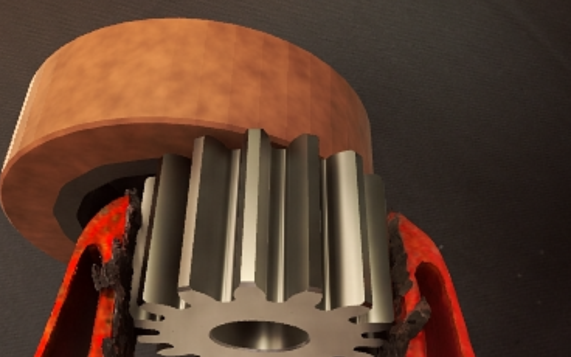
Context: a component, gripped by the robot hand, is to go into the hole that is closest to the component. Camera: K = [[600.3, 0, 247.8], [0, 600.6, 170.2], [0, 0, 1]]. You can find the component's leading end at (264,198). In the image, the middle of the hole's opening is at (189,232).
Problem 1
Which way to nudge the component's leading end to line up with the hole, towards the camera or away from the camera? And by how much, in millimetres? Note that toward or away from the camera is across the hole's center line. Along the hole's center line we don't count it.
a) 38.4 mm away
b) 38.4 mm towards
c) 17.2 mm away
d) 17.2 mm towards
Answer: c

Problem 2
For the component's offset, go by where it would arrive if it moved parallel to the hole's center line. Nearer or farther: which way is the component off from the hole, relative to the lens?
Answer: Nearer

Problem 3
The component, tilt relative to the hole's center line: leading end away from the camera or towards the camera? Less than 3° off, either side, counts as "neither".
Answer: neither

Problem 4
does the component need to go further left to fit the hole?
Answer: yes

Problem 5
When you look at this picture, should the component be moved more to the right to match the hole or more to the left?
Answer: left

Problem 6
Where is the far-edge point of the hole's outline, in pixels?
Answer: (190,274)

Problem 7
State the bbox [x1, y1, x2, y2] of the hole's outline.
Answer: [76, 172, 300, 275]

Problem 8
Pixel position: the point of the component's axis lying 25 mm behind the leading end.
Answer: (259,336)

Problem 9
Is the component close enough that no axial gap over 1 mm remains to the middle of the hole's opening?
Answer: yes

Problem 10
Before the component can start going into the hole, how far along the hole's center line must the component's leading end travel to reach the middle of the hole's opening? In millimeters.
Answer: 0.5 mm

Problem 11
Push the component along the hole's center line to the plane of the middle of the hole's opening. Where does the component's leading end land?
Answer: (264,195)

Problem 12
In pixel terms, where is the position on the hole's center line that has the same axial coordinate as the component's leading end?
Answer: (189,234)

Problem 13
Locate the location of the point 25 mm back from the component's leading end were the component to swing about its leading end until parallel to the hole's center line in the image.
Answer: (257,336)
